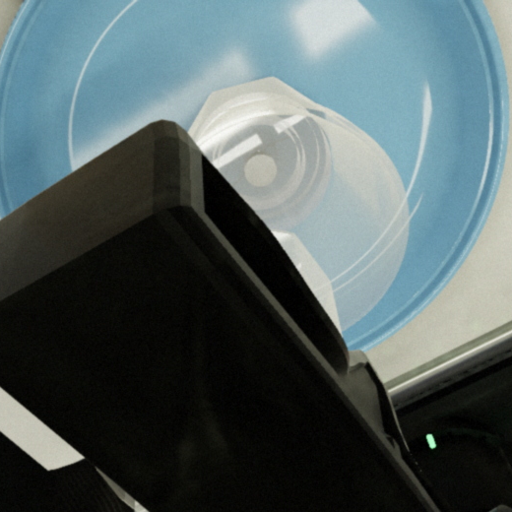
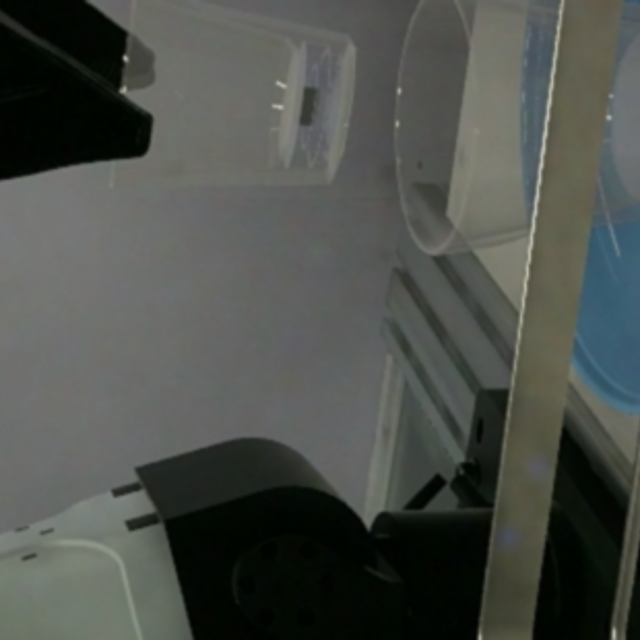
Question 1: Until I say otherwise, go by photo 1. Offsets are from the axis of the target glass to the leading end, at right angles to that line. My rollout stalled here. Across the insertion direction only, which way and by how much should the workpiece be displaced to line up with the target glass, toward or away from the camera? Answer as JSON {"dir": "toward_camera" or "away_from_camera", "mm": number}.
{"dir": "toward_camera", "mm": 3.4}

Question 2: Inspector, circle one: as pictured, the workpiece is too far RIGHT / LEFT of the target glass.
Left

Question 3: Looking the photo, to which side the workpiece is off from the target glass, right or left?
Left

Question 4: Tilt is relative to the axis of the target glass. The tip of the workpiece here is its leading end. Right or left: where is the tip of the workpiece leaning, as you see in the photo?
right

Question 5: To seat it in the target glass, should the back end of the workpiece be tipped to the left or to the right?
right

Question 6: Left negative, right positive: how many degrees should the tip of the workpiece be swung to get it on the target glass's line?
-10°
